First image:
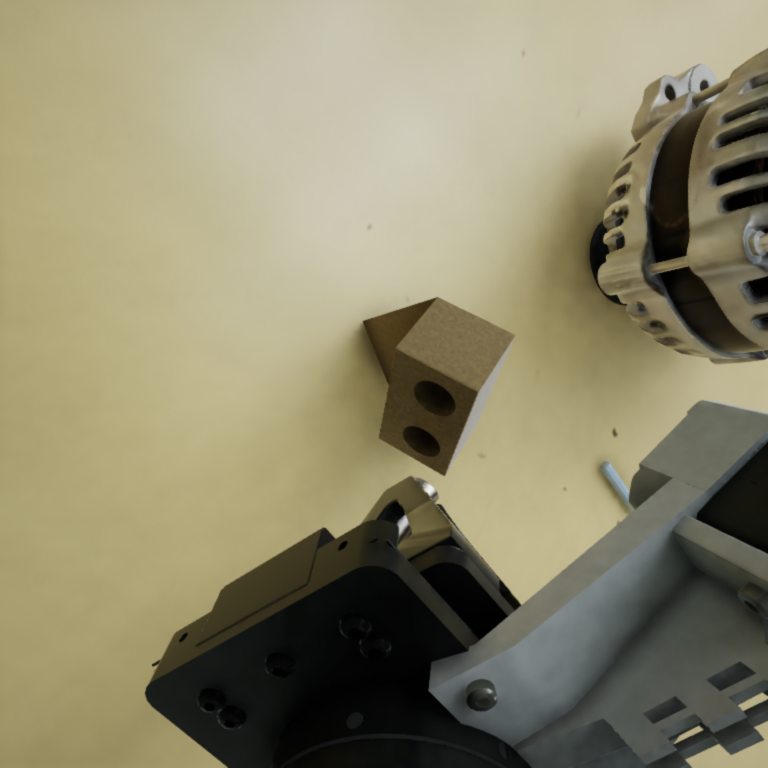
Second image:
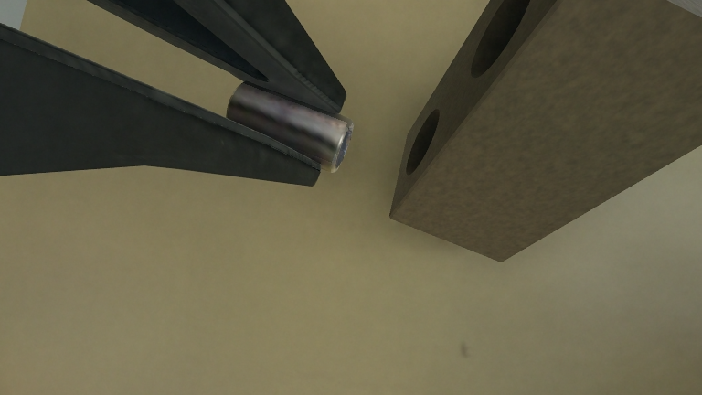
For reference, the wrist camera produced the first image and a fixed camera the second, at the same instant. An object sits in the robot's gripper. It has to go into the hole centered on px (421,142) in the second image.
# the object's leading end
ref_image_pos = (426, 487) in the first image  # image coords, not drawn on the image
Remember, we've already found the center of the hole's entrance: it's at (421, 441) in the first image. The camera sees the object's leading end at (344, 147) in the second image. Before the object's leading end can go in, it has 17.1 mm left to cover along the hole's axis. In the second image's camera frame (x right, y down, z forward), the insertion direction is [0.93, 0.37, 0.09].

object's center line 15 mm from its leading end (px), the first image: (403, 518)
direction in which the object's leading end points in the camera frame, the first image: [0.60, -0.67, 0.44]
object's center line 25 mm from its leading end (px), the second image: (240, 107)
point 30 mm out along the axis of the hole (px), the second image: (305, 93)
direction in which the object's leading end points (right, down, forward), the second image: [0.93, 0.37, -0.07]
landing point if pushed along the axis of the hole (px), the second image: (415, 176)
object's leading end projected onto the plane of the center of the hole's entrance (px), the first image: (446, 455)

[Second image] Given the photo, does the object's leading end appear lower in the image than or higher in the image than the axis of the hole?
lower

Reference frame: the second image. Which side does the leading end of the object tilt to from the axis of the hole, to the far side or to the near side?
near side

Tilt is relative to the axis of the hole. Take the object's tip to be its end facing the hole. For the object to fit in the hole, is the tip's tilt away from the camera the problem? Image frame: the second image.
No

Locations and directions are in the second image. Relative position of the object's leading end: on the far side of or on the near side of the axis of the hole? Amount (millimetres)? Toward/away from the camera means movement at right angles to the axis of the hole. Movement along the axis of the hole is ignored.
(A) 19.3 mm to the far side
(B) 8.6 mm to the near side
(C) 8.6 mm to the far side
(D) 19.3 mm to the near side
B
